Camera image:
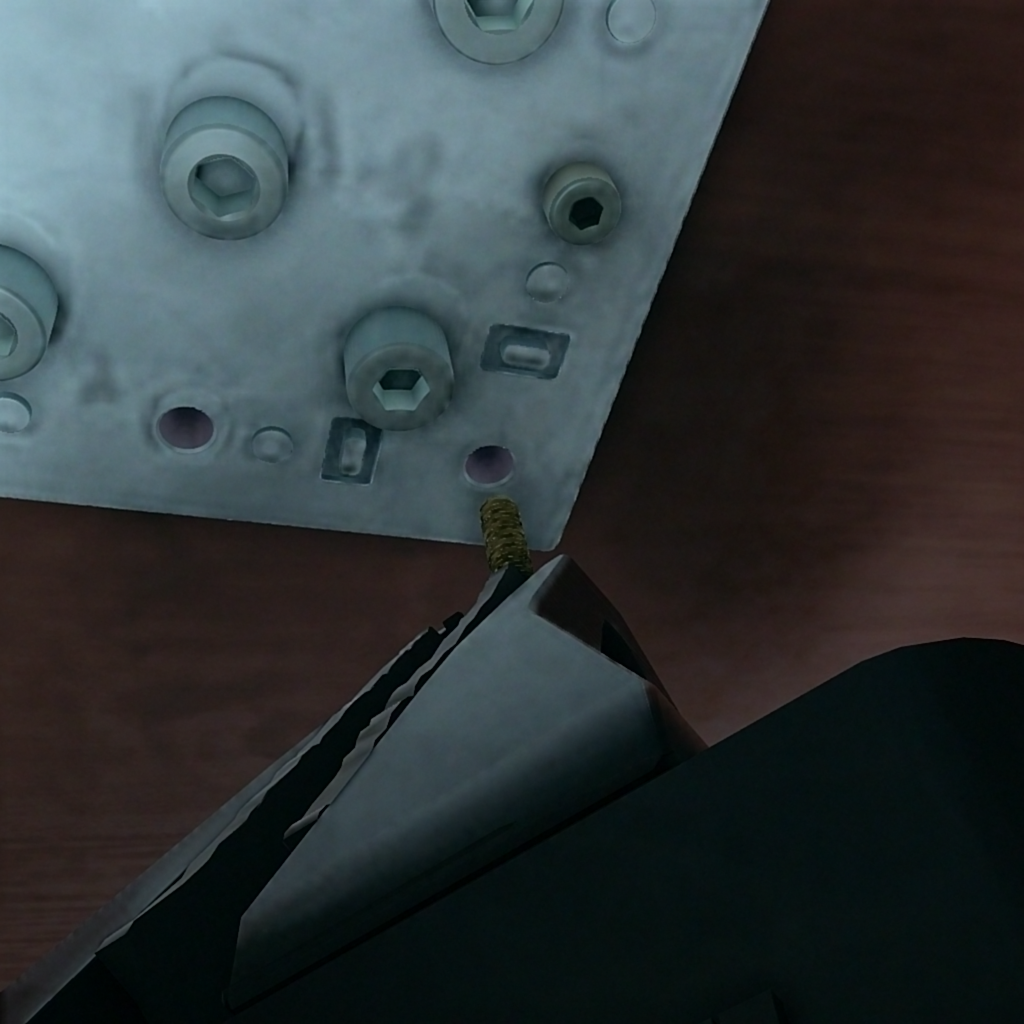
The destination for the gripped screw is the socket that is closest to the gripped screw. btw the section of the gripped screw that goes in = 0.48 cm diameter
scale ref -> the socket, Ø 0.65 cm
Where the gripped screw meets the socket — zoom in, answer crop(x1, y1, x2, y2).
crop(340, 340, 580, 580)
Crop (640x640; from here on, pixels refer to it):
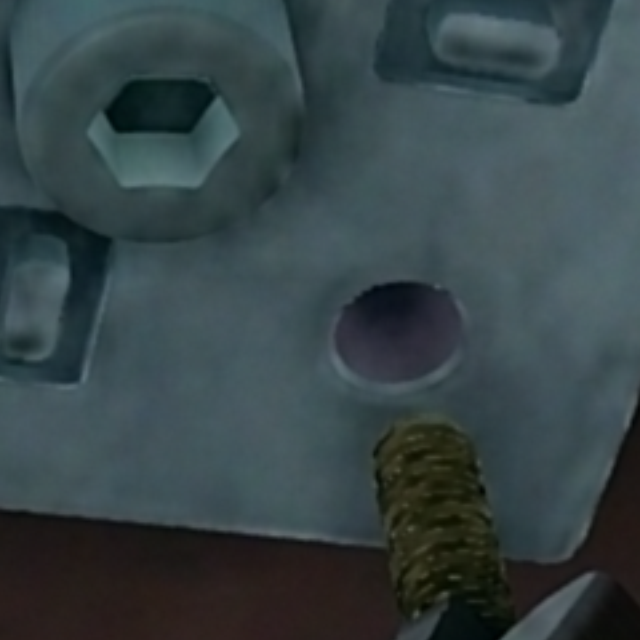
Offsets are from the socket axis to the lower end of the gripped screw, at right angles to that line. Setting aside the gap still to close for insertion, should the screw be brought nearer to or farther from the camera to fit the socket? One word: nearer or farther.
farther
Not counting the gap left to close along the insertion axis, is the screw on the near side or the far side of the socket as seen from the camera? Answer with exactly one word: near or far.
near
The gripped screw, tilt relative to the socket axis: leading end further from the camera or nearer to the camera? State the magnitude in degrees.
1° further
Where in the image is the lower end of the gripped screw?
(421, 442)
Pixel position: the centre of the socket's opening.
(399, 337)
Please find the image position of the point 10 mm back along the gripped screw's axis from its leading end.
(452, 587)
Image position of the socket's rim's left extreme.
(335, 351)
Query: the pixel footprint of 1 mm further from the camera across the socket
15.5
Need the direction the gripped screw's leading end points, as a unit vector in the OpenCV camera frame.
[-0.15, -0.63, 0.76]
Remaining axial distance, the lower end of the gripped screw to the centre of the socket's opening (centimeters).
1.27 cm
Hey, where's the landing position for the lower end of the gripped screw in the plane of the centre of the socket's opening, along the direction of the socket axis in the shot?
(383, 276)
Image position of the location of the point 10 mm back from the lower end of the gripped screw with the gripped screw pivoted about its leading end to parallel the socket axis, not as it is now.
(454, 589)
